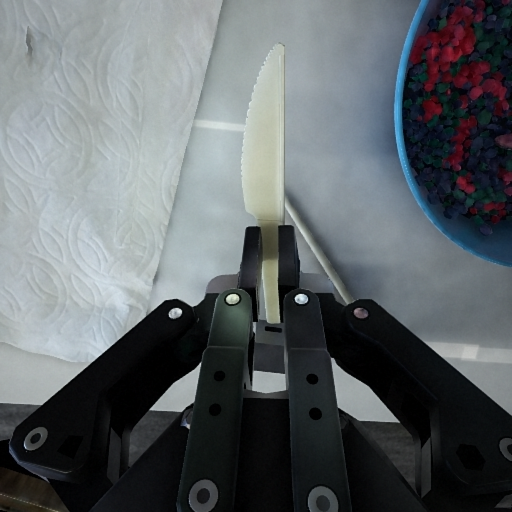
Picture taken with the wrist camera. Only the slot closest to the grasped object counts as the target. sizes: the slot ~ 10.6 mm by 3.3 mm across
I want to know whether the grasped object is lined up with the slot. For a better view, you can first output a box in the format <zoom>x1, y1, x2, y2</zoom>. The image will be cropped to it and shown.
<zoom>240, 270, 340, 370</zoom>
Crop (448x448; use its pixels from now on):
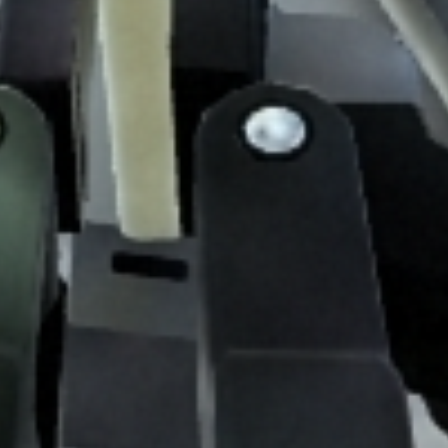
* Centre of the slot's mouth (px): (149, 266)
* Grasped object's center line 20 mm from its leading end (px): (152, 147)
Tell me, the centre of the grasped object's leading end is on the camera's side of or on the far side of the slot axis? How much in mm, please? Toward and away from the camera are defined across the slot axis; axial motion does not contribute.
Far side, 2.5 mm
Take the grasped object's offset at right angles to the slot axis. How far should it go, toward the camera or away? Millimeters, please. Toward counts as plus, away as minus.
+2.5 mm
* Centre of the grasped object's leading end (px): (155, 233)
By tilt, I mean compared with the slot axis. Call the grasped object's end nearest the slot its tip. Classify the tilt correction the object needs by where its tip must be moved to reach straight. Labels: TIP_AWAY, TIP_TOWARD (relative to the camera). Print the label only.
TIP_TOWARD
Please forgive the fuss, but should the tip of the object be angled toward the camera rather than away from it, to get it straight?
Yes
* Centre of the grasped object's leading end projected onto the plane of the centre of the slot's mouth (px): (149, 249)
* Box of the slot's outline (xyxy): [110, 251, 188, 281]
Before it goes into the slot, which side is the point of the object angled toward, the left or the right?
It's angled toward the right.
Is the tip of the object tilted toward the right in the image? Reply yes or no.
yes
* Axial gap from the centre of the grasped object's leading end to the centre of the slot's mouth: 4.1 mm
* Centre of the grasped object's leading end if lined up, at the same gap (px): (155, 250)
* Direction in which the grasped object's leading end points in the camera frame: [0.06, 0.67, 0.74]
